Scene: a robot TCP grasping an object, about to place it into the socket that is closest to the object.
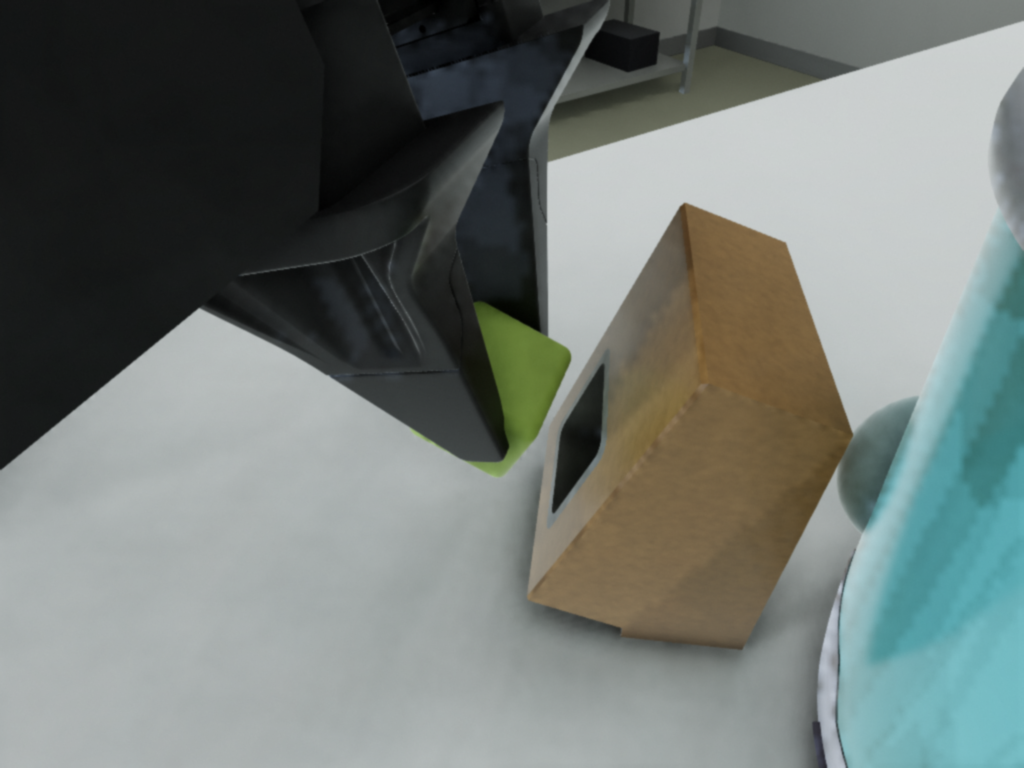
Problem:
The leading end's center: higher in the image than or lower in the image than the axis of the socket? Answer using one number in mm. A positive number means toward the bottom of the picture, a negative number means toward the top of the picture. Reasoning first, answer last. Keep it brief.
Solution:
Leading end at x=538, y=418, socket at x=577, y=438
Gap along the axis ≈ 10.0 mm
Pushed straight in, it lands at x=578, y=431
Its miss has a component of 6.0 px toward the top of the picture
Scale that way ≈ 4.29 px/mm
Offset = 6.0 / 4.29 = 1.4 mm
So: -1.4

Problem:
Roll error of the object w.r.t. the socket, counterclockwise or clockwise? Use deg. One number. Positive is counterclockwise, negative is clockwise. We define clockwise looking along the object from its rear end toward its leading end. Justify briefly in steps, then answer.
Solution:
Across its leading end, its midline runs from x=517, y=463 to x=557, y=377
Matched to the socket, that would run from x=522, y=457 to x=552, y=383
So it's rolled about 13° clockwise
So: -13

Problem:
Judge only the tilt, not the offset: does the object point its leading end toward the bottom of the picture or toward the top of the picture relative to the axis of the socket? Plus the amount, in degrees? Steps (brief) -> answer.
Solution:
Leading end at x=538, y=418
10 mm back along its center line: x=500, y=397
If it were straight, that would be at x=498, y=404
The difference has a component of 7.4 px toward the top of the picture
At about 4.32 px/mm, that's 7.4 / 4.32 = 1.7 mm
Its rear end leans asin(1.7 / 10) = 10° that way, so its leading end points toward the bottom of the picture
So: down, 10°

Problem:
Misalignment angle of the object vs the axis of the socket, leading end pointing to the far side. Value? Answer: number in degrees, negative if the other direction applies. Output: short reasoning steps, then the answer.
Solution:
If it were straight, the object would be seen about 79° from end-on
It's seen about 84° from end-on
Its rear end leans 84 - 79 = 5° to the far side, so its leading end points to the near side
So: -5

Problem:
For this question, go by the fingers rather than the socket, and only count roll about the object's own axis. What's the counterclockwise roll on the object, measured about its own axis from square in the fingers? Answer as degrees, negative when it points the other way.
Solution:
-11

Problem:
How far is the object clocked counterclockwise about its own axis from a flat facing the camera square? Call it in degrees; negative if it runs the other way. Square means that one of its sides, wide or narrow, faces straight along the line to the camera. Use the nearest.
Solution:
32
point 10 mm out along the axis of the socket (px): x=537, y=424
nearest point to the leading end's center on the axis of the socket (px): x=537, y=424
